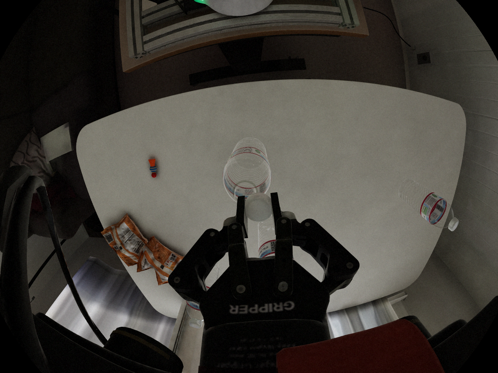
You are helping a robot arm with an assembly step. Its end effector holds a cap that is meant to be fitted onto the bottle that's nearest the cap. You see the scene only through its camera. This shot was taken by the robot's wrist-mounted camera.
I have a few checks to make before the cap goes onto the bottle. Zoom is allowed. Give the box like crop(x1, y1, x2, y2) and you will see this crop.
crop(230, 150, 330, 250)
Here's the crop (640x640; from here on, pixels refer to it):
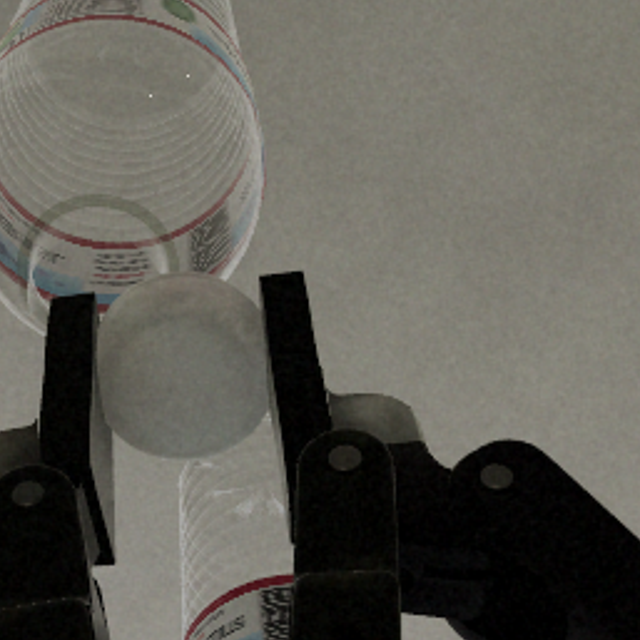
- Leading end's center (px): (183,354)
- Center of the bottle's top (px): (95,298)
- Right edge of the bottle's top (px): (165,298)
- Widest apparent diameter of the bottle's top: 138 px
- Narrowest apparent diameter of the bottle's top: 123 px
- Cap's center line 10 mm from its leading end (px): (184,380)
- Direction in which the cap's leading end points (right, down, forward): [0.03, -0.29, 0.96]
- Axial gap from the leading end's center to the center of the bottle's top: 8.2 mm
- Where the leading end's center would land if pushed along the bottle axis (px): (181,330)

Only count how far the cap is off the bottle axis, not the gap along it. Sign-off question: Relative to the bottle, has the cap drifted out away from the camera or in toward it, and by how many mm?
Out away from the camera, 5.9 mm

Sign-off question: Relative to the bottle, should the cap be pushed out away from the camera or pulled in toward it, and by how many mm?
In toward the camera, 5.9 mm

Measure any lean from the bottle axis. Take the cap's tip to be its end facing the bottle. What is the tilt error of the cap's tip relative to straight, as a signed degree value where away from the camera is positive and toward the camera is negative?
+5.9°

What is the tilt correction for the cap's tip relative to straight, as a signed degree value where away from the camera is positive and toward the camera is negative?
-5.9°
